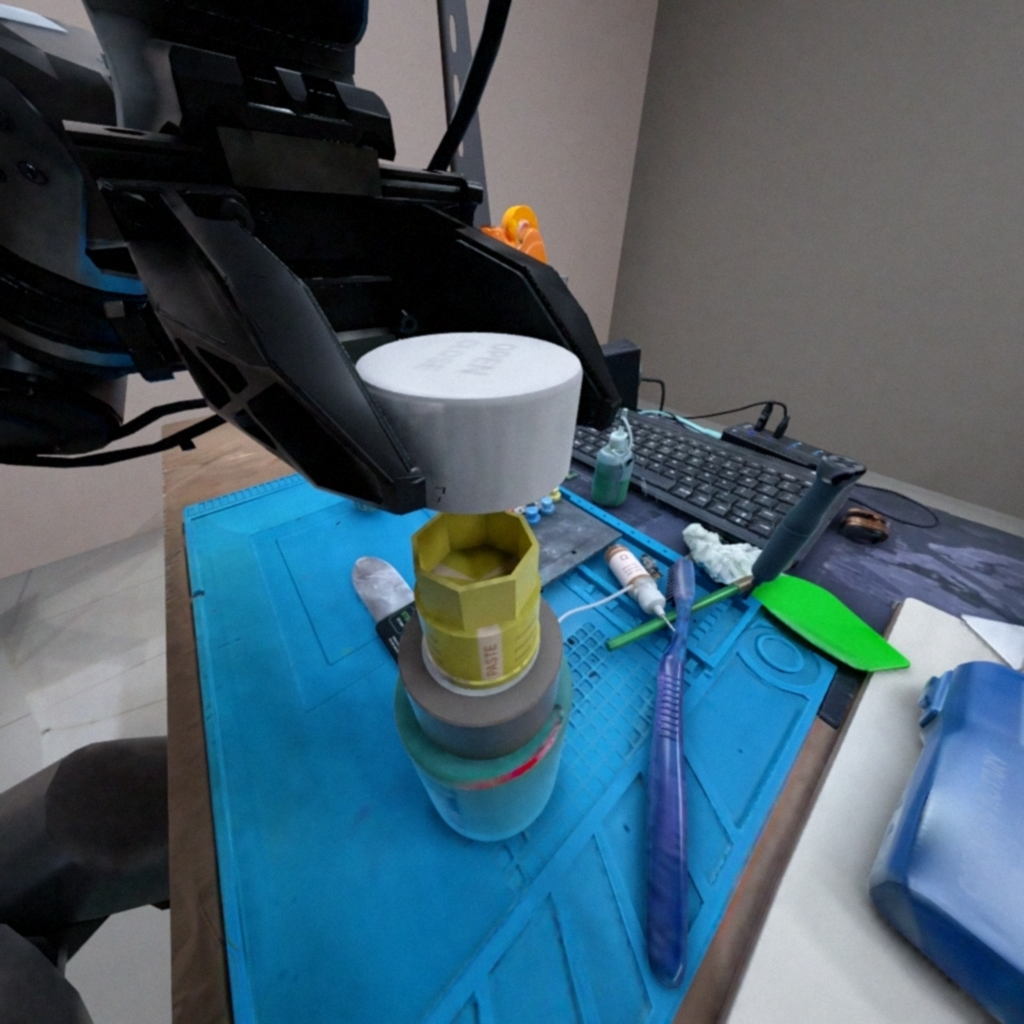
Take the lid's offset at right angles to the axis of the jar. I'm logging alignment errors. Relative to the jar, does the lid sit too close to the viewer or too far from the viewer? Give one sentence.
It sits too close to the viewer.
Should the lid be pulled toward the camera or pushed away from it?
pushed
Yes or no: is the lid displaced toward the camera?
Yes
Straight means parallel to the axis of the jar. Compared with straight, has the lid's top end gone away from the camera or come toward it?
Toward
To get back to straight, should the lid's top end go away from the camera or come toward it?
Away
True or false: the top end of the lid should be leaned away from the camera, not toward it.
True
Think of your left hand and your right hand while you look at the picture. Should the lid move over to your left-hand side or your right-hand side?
It should move over to the left-hand side.
